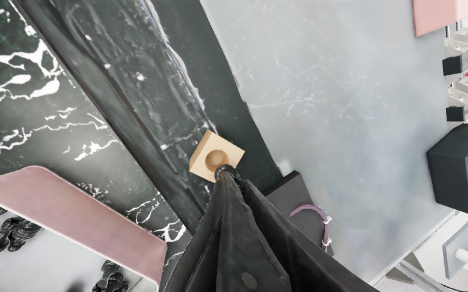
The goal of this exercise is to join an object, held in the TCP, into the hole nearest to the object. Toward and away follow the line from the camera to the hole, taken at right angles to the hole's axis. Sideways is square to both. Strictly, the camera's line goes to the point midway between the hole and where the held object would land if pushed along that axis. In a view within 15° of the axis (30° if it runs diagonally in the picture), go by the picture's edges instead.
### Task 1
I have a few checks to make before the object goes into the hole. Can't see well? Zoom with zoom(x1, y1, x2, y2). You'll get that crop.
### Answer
zoom(180, 130, 280, 230)
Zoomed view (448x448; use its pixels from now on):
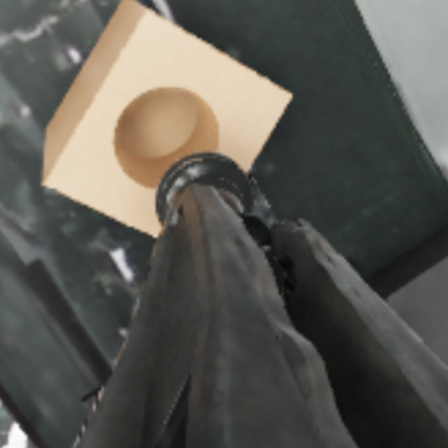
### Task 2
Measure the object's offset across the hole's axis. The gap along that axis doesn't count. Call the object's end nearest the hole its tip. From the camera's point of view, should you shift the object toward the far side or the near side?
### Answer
The near side
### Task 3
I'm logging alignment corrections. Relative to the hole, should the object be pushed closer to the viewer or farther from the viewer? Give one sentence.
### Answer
It should be pushed closer to the viewer.
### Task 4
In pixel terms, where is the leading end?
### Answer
[202, 196]
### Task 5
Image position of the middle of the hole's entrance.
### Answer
[167, 138]
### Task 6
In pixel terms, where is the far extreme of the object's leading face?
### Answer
[224, 234]
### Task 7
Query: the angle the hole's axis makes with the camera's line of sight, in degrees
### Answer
18
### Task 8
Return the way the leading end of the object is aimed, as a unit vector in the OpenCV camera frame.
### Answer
[-0.27, -0.17, 0.95]
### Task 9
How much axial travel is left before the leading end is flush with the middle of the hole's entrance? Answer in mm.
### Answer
17.7 mm
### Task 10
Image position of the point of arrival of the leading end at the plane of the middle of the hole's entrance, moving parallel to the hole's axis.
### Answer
[185, 169]
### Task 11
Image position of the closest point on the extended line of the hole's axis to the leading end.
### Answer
[181, 162]
